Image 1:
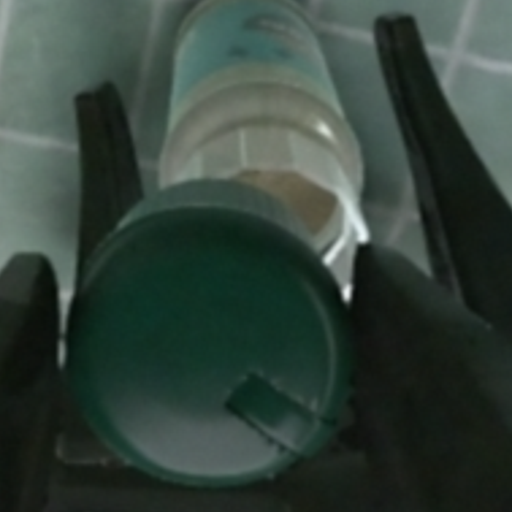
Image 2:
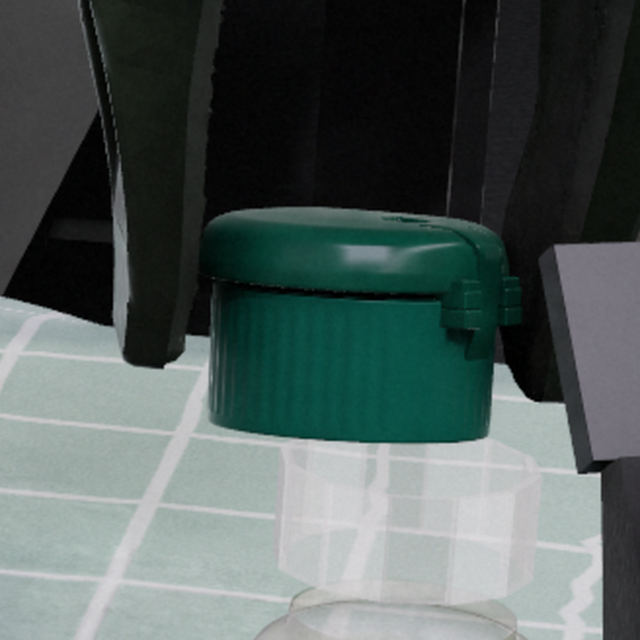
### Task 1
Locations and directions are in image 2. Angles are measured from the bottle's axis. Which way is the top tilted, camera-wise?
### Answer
Away from the camera.

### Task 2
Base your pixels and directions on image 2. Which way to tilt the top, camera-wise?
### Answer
Toward the camera.

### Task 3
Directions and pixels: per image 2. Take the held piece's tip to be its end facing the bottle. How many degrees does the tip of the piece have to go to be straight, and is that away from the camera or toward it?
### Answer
10°, away from the camera

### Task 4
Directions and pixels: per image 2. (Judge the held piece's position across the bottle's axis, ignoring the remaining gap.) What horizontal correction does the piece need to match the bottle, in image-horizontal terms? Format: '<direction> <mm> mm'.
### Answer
right 7.6 mm

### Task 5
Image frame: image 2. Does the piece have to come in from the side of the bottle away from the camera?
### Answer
No

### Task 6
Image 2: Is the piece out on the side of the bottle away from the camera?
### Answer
No
